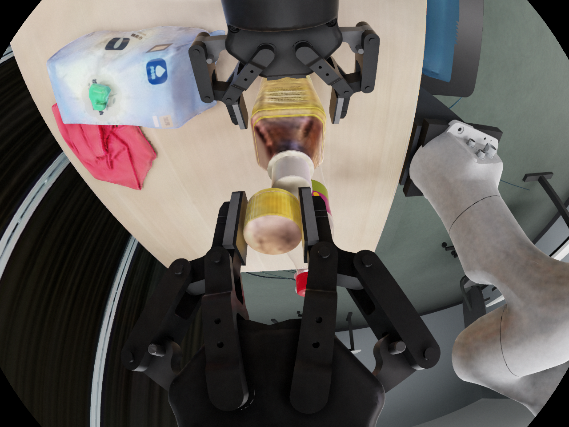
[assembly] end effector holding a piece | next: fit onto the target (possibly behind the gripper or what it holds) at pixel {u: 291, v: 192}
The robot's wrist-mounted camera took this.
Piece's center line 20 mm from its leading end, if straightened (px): [272, 237]

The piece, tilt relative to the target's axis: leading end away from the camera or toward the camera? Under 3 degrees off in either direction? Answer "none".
Away

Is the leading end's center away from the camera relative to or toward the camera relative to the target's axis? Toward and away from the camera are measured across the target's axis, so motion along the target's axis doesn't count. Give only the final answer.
Away

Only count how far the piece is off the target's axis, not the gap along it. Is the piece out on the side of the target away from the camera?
Yes
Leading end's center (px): [273, 209]
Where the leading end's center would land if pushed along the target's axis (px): [273, 197]
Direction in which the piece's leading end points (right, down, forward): [-0.01, -0.66, 0.75]
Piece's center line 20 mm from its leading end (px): [272, 234]
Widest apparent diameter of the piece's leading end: 54 px
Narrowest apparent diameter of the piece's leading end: 41 px
